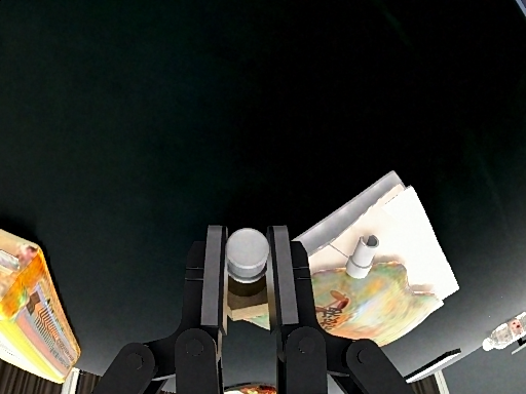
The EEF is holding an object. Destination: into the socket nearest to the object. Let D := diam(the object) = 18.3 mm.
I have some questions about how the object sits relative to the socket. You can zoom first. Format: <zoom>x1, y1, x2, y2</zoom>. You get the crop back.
<zoom>190, 220, 300, 330</zoom>
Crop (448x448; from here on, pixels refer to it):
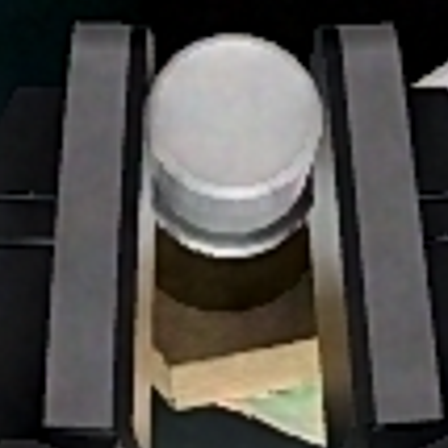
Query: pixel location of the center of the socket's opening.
(224, 220)
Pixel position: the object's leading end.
(229, 169)
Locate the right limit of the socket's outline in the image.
(322, 225)
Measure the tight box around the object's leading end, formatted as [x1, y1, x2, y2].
[139, 85, 320, 257]
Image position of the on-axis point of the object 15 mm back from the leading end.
(233, 126)
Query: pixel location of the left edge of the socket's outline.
(125, 213)
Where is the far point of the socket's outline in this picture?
(229, 132)
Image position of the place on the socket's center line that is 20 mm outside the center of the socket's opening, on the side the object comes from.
(228, 150)
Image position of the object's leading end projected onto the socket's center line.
(226, 173)
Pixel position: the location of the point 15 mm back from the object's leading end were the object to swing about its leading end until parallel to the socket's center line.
(234, 105)
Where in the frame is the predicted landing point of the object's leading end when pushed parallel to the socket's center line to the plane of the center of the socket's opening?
(226, 217)
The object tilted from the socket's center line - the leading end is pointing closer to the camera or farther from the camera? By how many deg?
Farther, 8°
